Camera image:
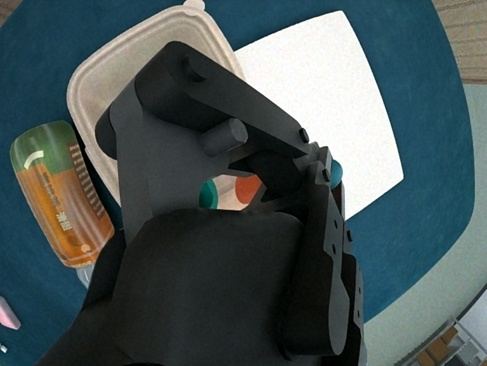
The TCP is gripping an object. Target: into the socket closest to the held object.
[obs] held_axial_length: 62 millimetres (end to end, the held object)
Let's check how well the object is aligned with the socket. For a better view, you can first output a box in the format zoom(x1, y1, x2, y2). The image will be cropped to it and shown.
zoom(150, 70, 380, 300)
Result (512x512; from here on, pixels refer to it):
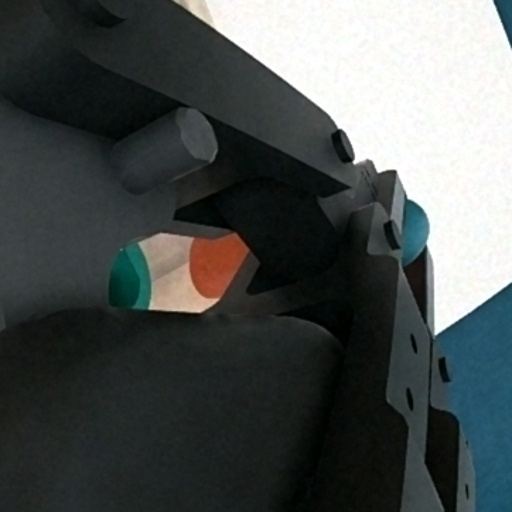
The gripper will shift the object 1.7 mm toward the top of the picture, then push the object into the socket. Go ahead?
Not yet. Swing the object's rear end 5° toward the top of the picture and 5° away from the viewer, pivoting on its leading end. Then make that move, and push it straight in.
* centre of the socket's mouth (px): (119, 277)
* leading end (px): (207, 264)
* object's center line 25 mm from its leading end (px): (289, 255)
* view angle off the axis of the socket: 52°
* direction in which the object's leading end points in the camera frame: [-0.84, 0.11, 0.54]
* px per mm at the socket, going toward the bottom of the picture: 3.2
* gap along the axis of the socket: 31.0 mm
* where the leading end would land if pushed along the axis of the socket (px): (120, 282)
